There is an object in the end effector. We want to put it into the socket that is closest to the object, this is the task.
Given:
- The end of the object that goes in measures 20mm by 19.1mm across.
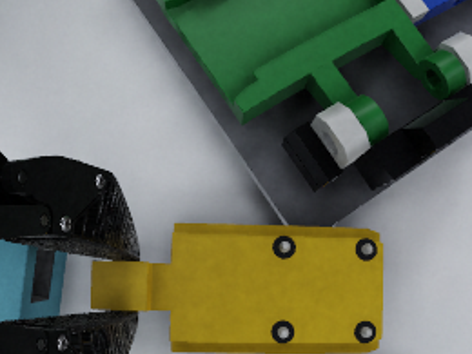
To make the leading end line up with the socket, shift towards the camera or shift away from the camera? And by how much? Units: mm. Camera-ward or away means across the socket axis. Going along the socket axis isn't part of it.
Hard to tell from this view: probably between 0.0 mm and 10.0 mm away. A closer look or another angle would help.
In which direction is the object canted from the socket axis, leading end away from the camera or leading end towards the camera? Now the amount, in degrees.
away, 2 degrees
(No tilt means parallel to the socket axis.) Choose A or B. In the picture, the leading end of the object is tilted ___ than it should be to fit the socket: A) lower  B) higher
A
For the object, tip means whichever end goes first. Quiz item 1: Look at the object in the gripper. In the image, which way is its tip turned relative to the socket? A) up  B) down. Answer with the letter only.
B
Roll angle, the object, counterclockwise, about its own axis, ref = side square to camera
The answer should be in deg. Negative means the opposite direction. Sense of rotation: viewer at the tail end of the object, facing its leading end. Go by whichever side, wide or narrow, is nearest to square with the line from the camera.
0
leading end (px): (97, 285)
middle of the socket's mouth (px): (43, 274)
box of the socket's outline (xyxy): [31, 249, 54, 300]
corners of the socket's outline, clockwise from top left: (38, 249), (54, 250), (48, 297), (31, 300)
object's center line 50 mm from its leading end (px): (212, 288)
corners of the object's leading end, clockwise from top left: (91, 260), (103, 262), (102, 307), (90, 309)
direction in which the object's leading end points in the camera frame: [-0.99, -0.02, -0.12]
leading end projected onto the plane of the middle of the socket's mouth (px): (40, 275)
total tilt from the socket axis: 7 degrees
